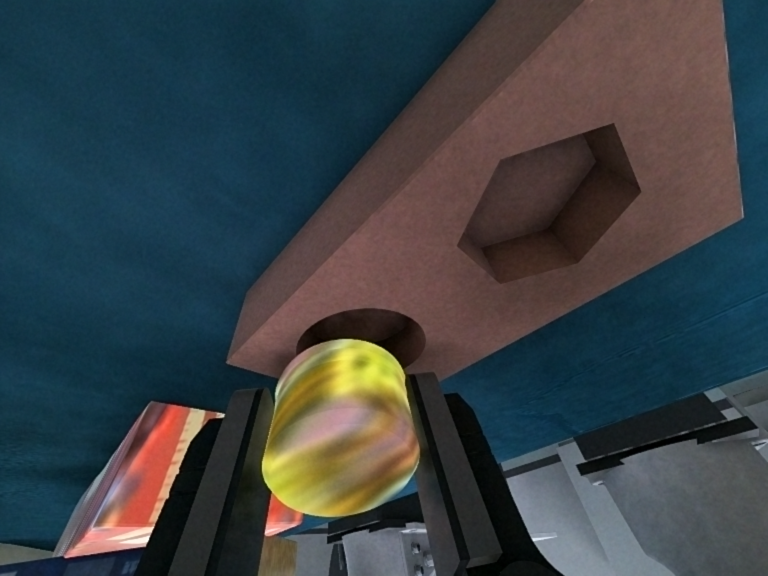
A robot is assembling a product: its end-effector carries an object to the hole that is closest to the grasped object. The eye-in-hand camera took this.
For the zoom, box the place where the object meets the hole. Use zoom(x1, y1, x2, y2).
zoom(230, 230, 530, 530)
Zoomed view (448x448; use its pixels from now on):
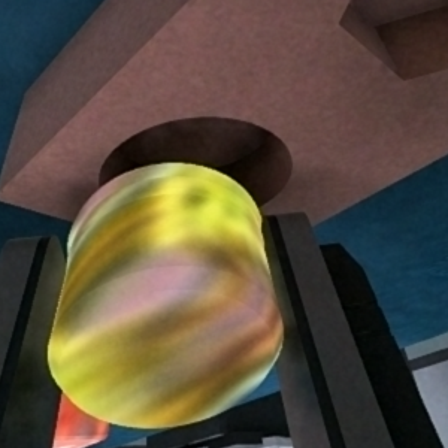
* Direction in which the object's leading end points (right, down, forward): [-0.13, -0.41, 0.90]
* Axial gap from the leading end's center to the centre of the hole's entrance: 9 mm
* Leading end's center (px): [167, 239]
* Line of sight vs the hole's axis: 57°
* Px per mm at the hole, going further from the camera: 2.9
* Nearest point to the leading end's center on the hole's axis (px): [199, 222]
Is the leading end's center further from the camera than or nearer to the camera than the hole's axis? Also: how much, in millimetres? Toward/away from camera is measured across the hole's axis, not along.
5 mm further
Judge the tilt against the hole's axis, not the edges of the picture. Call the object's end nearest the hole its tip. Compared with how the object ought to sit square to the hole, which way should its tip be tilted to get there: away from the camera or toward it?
Toward it
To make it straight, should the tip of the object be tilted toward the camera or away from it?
The tip should be tilted 20° toward the camera.
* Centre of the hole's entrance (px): [196, 180]
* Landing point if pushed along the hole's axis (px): [167, 197]
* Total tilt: 20°
